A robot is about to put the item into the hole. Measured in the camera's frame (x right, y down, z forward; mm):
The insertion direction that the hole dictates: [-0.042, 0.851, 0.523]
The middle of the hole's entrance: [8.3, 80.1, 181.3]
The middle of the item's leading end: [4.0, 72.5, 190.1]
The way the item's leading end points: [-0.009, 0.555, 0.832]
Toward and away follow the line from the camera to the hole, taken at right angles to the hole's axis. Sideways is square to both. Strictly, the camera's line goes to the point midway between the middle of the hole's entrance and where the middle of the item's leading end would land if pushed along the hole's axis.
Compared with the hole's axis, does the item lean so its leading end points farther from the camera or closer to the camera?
farther
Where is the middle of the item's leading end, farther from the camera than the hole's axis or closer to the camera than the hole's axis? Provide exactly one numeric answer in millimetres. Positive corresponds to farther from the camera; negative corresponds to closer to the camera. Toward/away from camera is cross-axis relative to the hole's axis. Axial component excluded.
+11.0
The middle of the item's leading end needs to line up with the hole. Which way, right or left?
right
